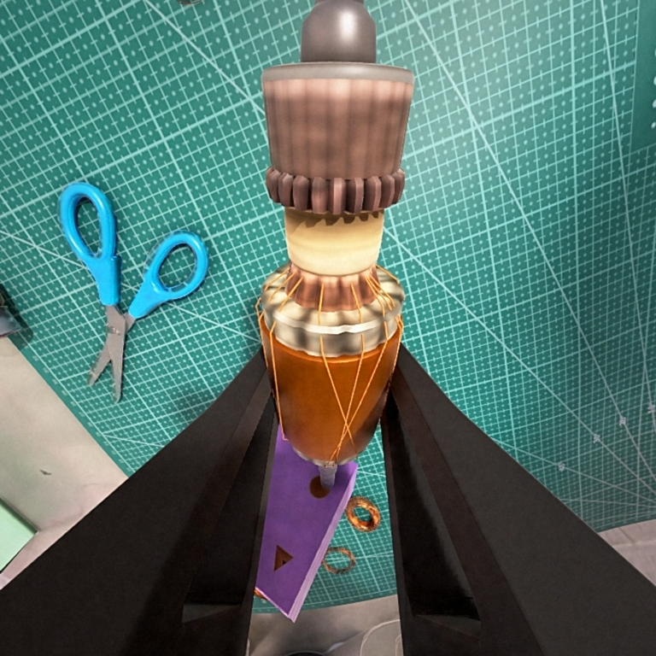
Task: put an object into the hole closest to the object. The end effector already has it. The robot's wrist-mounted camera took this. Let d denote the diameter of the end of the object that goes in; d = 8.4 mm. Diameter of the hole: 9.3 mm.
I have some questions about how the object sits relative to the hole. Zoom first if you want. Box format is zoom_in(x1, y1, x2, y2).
zoom_in(280, 420, 380, 520)
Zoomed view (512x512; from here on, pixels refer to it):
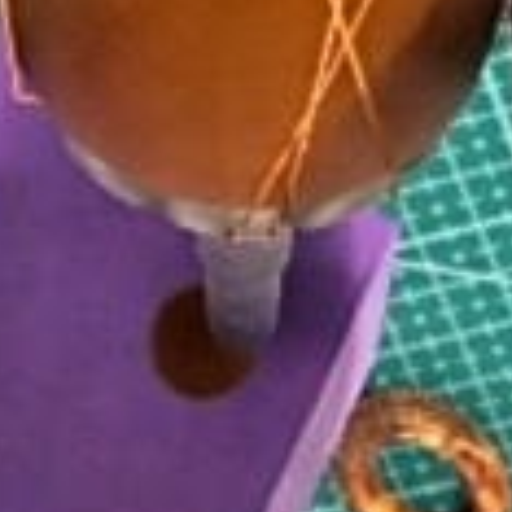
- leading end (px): (242, 317)
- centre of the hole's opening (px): (202, 340)
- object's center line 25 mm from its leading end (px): (245, 198)
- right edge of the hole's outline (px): (253, 340)
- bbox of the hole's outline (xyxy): [151, 286, 252, 397]
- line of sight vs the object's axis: 20°
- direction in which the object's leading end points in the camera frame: [-0.01, 0.77, 0.64]
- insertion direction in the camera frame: [-0.02, 0.78, 0.63]
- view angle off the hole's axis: 20°
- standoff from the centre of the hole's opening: 1 mm
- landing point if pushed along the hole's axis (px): (242, 320)
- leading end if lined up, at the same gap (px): (202, 337)

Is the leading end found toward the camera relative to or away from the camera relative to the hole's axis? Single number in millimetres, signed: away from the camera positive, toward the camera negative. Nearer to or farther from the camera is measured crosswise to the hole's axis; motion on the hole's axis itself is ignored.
2

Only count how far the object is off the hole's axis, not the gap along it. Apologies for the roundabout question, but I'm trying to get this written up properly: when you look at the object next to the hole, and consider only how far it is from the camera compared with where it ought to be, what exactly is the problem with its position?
It's too far from the camera
